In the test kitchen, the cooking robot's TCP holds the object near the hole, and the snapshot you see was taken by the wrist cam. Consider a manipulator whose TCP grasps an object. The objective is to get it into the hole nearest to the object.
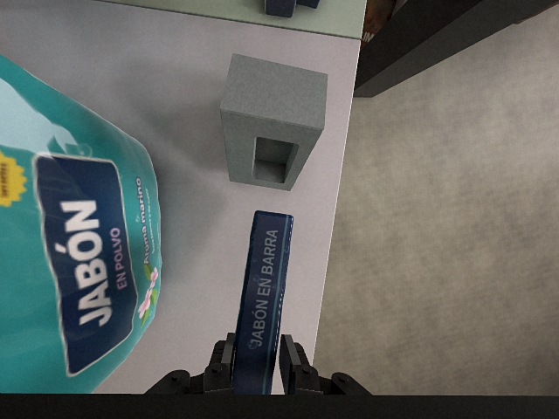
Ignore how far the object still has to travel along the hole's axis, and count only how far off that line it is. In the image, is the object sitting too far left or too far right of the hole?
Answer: Right
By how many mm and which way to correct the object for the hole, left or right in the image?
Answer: 4.8 mm left
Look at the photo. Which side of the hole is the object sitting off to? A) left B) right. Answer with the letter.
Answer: B
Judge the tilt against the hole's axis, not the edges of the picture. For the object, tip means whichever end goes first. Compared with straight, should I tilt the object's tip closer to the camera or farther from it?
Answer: Farther from the camera.
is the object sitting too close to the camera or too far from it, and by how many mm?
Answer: too far from the camera, 18.3 mm
